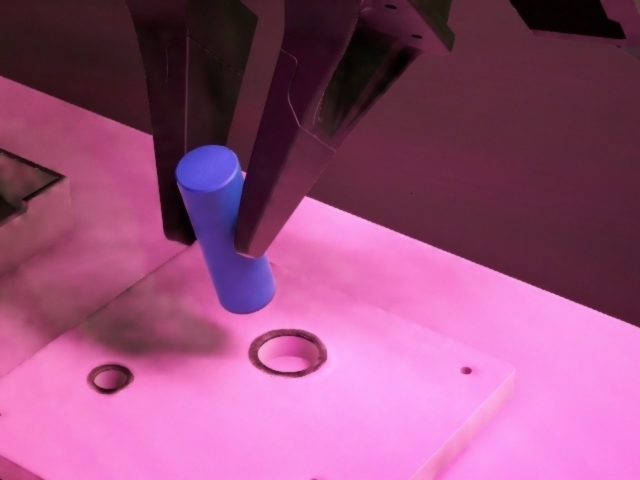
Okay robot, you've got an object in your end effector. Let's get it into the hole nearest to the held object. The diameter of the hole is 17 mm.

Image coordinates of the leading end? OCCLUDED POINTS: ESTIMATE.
(247, 292)
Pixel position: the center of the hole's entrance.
(288, 352)
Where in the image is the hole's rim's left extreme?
(257, 352)
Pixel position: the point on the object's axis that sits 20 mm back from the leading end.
(231, 244)
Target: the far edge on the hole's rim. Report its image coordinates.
(288, 333)
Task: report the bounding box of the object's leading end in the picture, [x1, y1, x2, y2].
[218, 269, 276, 315]
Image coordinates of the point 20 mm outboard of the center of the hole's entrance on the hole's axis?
(288, 294)
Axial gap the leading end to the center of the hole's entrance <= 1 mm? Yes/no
No
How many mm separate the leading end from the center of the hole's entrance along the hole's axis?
20.8 mm
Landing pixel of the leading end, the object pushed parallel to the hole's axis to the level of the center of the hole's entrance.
(248, 352)
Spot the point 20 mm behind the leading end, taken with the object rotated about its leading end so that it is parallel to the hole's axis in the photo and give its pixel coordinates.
(246, 230)
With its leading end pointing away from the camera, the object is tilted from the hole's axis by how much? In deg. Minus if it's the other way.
15
